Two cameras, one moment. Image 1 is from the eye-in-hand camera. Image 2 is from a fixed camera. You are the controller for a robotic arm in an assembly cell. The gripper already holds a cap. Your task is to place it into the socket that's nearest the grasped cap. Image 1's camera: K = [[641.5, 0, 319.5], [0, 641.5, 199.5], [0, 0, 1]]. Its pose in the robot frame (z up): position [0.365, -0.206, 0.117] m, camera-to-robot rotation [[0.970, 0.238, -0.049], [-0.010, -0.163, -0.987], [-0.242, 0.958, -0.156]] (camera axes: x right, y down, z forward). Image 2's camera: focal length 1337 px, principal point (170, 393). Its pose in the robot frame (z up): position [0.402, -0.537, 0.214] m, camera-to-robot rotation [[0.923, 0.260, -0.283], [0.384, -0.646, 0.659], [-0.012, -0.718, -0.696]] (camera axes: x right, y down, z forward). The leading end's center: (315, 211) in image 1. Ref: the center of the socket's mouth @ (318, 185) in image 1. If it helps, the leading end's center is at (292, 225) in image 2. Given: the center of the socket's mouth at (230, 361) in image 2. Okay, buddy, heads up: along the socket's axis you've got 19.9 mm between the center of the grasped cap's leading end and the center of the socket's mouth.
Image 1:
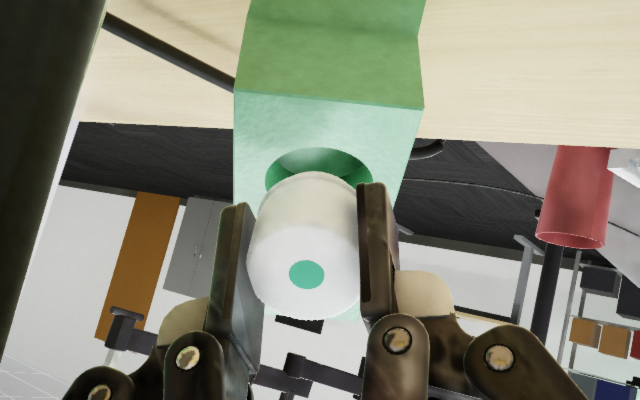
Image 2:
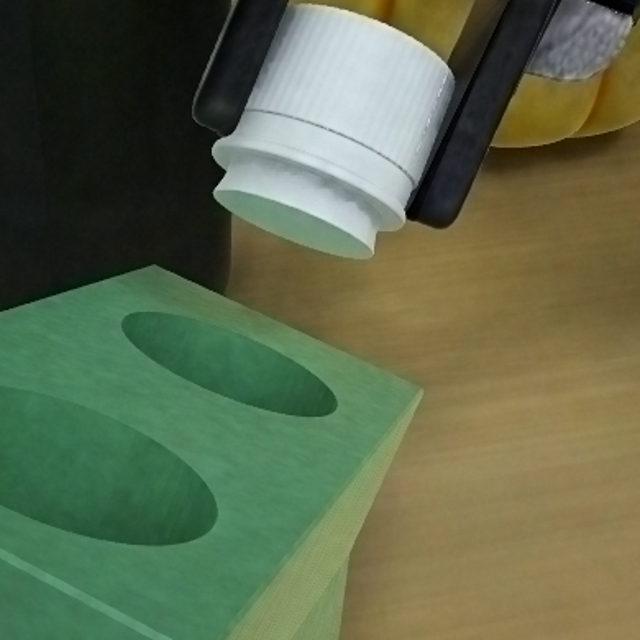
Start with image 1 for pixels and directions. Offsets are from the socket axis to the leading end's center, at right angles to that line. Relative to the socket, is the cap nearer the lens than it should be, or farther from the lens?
Nearer
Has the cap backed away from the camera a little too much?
No
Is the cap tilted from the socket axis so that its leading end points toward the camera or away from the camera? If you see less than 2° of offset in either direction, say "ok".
away
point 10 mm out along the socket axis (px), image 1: (317, 210)
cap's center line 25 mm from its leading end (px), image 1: (307, 265)
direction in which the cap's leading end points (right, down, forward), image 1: [0.07, -0.51, 0.86]
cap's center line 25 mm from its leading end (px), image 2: (354, 71)
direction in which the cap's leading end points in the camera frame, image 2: [-0.38, 0.93, -0.03]
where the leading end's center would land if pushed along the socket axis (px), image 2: (243, 344)
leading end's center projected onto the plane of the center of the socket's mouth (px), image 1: (318, 159)
